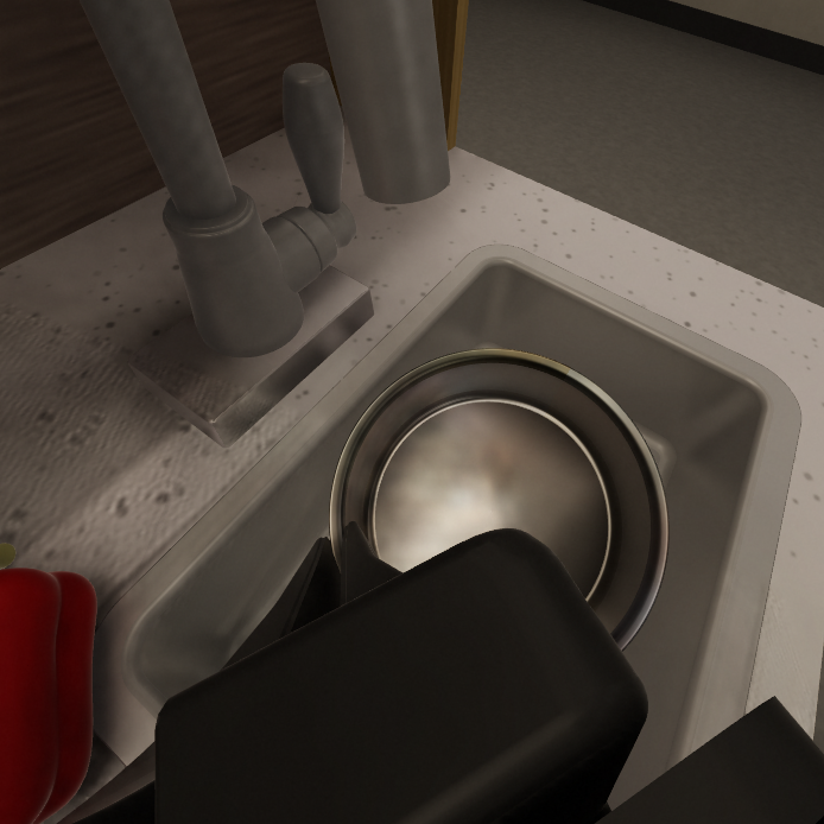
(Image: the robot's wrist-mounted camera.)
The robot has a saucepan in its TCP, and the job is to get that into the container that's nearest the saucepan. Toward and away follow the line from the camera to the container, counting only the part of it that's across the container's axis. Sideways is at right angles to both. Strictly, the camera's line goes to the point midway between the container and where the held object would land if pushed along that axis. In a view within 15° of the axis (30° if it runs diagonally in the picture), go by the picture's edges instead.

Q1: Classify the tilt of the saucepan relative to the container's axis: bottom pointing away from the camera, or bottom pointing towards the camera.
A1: Away
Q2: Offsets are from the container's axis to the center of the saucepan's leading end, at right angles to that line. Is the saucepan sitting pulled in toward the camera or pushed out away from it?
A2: Pulled in toward the camera, 18.5 mm.
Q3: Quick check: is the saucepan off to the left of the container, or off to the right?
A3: It's off to the left.
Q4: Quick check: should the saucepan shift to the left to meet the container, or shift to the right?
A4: It should shift to the right.
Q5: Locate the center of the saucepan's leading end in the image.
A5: (491, 511)
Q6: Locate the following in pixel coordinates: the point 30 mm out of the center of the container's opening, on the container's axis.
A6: (535, 460)
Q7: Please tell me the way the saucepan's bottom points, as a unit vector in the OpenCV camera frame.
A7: [0.00, 0.41, 0.91]
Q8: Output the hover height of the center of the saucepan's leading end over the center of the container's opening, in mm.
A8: 16.6 mm
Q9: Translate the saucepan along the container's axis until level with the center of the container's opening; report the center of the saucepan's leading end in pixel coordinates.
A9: (484, 525)
